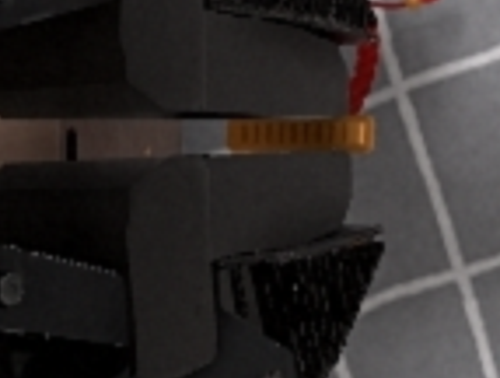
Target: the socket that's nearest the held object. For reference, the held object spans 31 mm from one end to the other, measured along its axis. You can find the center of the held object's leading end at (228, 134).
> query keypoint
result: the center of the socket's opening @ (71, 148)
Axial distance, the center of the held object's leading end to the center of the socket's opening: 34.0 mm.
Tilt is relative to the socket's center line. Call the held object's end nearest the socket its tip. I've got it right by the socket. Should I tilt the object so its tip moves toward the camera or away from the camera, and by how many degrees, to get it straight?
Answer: Tip toward the camera, 11.3°

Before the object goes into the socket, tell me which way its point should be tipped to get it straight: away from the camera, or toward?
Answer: Toward

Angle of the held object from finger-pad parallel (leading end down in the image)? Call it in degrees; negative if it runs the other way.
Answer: -1.7
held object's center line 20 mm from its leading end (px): (321, 134)
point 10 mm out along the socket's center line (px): (116, 148)
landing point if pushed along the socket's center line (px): (71, 135)
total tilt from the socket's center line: 11.3°
